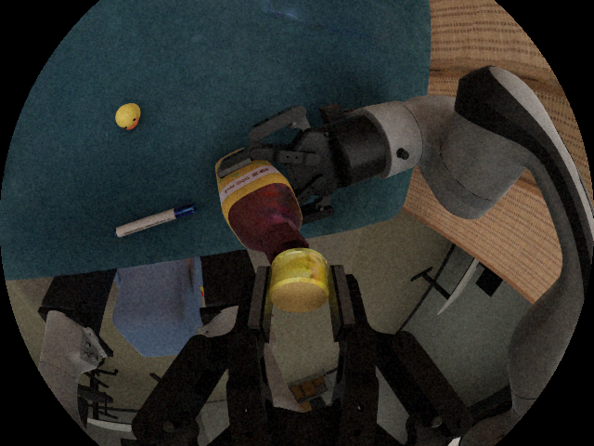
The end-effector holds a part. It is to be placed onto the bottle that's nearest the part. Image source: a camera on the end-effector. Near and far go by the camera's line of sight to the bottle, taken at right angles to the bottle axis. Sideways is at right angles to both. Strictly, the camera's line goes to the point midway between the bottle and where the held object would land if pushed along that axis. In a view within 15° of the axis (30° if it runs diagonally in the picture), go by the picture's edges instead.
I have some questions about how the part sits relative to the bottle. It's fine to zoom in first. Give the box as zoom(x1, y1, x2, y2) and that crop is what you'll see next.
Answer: zoom(270, 210, 370, 310)
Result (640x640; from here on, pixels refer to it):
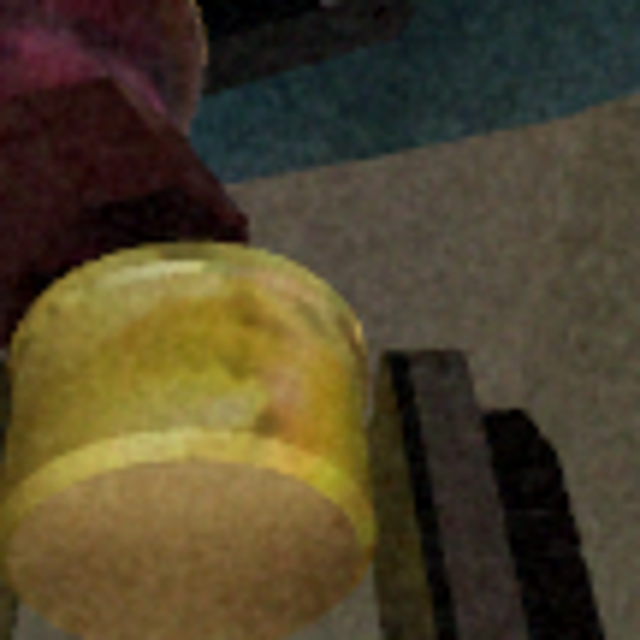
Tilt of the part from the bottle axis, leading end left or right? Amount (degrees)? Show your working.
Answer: Leading end at (188, 372)
20 mm back along its center line: (190, 542)
If it were straight, that would be at (286, 524)
The difference has a component of 90.0 px left
At about 12.1 px/mm, that's 90.0 / 12.1 = 7.4 mm
Its back end leans asin(7.4 / 20) = 22° that way, so its leading end points right
Final answer: Right, 22°
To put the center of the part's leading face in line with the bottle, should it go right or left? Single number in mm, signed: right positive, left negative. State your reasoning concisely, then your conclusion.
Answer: Leading end at (188, 372), bottle at (129, 290)
Gap along the axis ≈ 12.5 mm
Pushed straight on, it lands at (137, 291)
Its miss has a component of 6.3 px right
Scale that way ≈ 10.03 px/mm
Offset = 6.3 / 10.03 = 0.6 mm
Final answer: -0.6
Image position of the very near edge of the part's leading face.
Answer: (120, 243)
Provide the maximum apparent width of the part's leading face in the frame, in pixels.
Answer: 356 px
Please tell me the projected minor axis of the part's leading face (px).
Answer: 246 px
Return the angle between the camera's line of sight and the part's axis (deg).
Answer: 45°
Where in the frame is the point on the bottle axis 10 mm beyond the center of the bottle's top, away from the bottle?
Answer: (169, 354)
